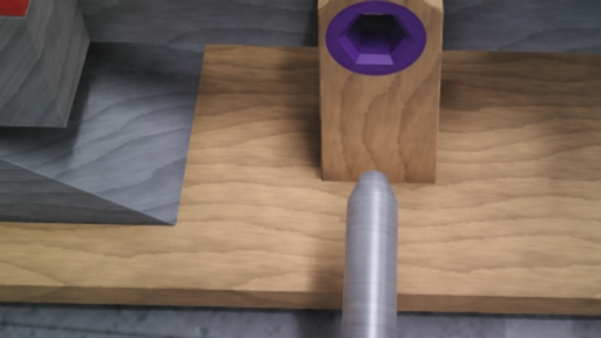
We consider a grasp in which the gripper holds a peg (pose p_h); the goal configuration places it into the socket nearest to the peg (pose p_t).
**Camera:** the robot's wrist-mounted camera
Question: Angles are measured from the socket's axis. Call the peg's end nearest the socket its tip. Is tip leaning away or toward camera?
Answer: toward

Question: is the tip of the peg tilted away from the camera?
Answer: no

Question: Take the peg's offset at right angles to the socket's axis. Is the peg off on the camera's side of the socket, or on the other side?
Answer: the other side

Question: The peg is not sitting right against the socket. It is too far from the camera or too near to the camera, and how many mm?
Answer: Too far from the camera, by 7 mm.

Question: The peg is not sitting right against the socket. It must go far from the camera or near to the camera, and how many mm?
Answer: Near to the camera, by 7 mm.
